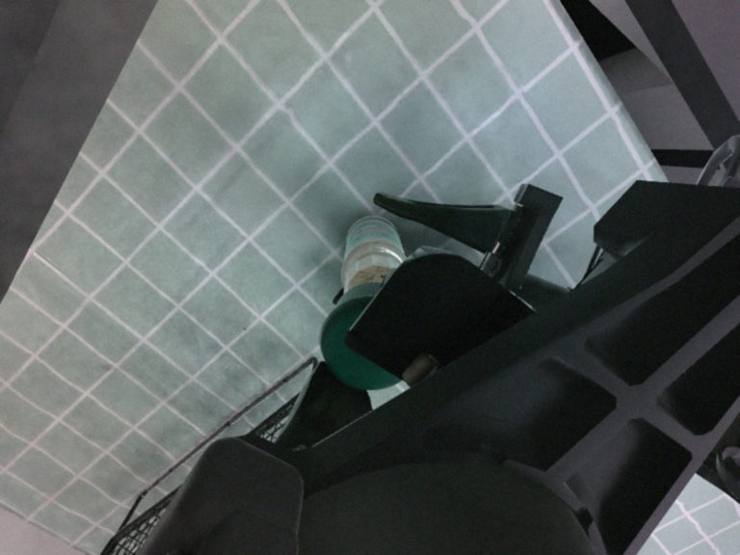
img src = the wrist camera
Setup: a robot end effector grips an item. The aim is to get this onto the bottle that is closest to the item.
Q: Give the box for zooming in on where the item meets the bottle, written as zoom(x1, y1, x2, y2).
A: zoom(320, 240, 460, 380)
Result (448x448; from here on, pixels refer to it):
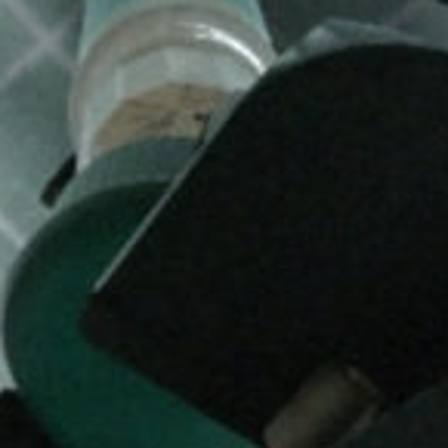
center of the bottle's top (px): [183, 177]
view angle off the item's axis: 25°
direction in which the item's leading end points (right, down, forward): [0.05, -0.31, 0.95]
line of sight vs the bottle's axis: 23°
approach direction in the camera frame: [-0.02, -0.34, 0.94]
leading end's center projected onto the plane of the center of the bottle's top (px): [170, 191]

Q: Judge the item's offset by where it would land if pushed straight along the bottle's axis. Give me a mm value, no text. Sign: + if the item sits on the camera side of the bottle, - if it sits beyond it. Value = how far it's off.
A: -2.0

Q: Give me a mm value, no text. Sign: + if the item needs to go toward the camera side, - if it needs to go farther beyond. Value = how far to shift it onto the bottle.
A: 2.0

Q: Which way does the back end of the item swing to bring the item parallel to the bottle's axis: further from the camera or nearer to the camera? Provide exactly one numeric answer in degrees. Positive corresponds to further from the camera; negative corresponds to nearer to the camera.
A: 2

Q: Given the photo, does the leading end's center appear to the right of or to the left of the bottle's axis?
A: left

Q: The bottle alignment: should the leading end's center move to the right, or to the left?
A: right

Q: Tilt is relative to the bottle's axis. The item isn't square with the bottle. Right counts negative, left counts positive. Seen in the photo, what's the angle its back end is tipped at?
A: 4°
